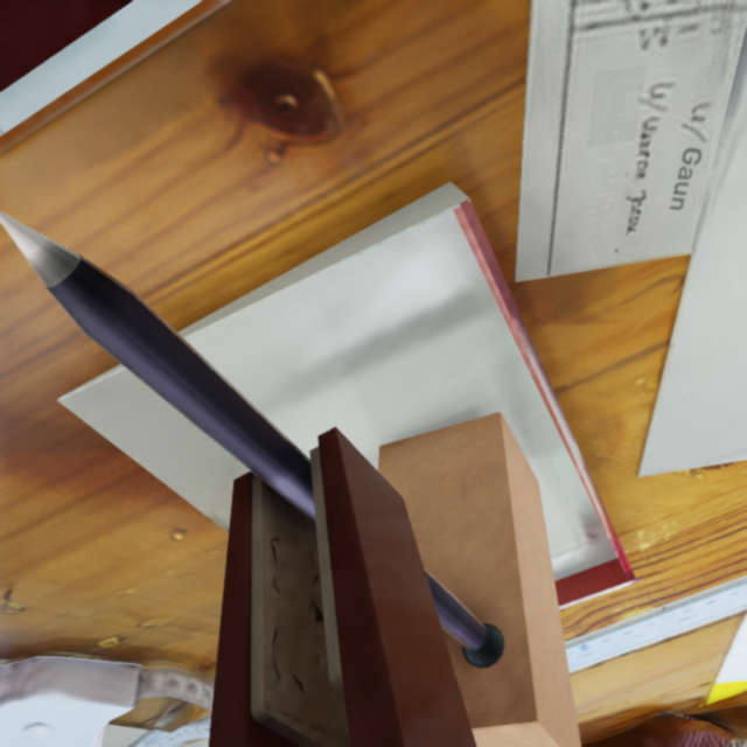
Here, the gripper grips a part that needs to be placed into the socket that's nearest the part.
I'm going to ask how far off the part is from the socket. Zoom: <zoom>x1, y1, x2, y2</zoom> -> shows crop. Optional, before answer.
<zoom>400, 560, 540, 700</zoom>
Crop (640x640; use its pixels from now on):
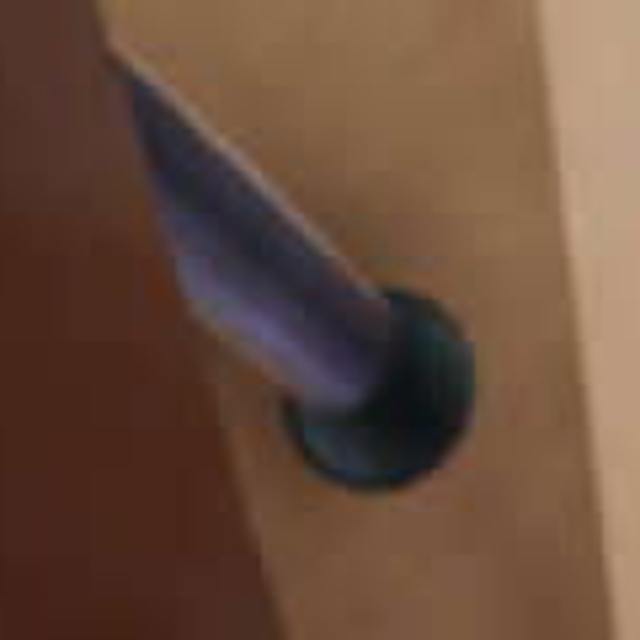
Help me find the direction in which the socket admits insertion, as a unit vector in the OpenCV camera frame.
[0.45, 0.65, 0.61]
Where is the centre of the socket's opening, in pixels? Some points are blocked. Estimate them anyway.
[378, 388]
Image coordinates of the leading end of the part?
[346, 353]
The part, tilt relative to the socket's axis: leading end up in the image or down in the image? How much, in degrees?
Up, 2°
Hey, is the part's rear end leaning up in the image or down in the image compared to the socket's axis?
Down
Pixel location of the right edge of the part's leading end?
[406, 338]
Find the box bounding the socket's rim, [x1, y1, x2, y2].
[296, 303, 462, 477]
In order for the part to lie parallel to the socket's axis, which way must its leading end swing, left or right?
Left
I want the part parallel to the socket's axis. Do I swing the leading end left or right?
Left
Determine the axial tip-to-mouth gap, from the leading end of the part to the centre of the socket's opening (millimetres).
0.6 mm
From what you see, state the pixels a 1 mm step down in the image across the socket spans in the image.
19.5
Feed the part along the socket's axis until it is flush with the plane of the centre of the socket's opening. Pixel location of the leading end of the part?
[350, 358]
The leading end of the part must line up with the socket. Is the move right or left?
Right
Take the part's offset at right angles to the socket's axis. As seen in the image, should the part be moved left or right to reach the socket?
Right
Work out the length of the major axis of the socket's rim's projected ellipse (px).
181 px
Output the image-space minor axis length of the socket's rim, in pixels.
163 px
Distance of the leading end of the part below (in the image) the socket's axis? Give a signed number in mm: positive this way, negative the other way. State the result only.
-1.9
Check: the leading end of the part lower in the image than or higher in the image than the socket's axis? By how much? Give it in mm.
Higher, 1.9 mm
